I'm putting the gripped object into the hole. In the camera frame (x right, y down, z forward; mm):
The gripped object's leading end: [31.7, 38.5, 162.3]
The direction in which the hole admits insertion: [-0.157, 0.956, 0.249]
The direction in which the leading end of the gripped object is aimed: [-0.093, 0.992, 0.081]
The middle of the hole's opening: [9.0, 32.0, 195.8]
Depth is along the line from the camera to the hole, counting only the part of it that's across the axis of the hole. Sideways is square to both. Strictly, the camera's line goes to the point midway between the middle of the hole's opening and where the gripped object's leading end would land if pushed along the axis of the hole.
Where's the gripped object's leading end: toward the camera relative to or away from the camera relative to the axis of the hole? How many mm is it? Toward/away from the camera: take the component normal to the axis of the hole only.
Toward, 29.2 mm

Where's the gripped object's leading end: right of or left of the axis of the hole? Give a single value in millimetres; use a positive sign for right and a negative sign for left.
28.3

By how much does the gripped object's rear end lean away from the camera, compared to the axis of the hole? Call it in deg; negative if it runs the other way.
9.1

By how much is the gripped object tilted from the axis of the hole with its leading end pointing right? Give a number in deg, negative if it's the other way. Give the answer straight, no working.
5.5
